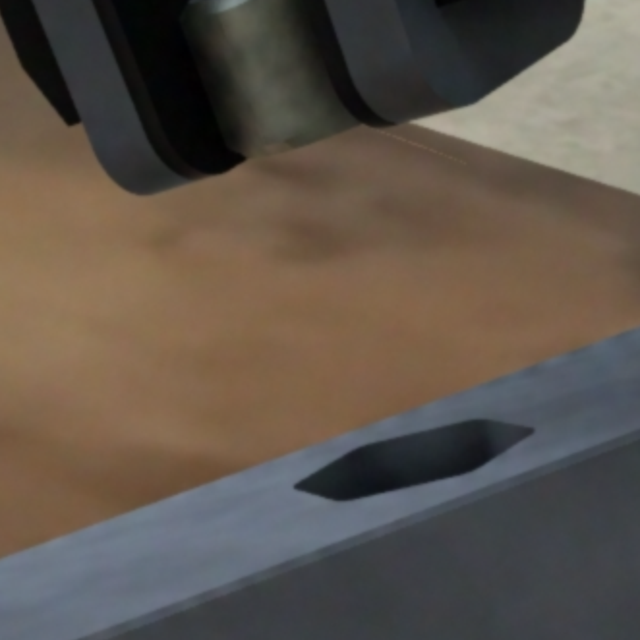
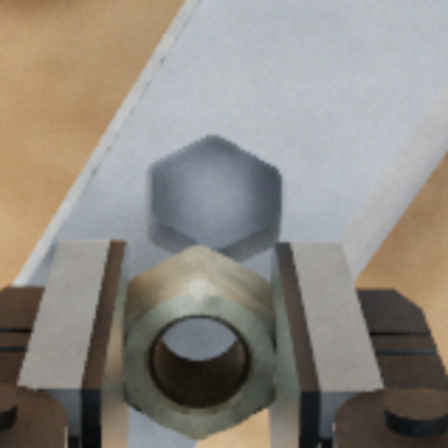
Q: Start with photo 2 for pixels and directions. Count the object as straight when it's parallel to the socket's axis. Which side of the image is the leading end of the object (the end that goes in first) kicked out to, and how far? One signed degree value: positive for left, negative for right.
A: 3°

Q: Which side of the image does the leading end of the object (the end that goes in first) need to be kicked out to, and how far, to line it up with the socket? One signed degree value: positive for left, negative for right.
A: -3°

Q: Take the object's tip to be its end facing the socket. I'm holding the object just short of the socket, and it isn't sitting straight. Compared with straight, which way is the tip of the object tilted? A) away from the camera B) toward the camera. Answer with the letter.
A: A

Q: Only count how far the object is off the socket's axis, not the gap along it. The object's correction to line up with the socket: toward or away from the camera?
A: Toward

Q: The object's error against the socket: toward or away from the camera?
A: Away

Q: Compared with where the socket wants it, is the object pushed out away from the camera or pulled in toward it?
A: Pushed out
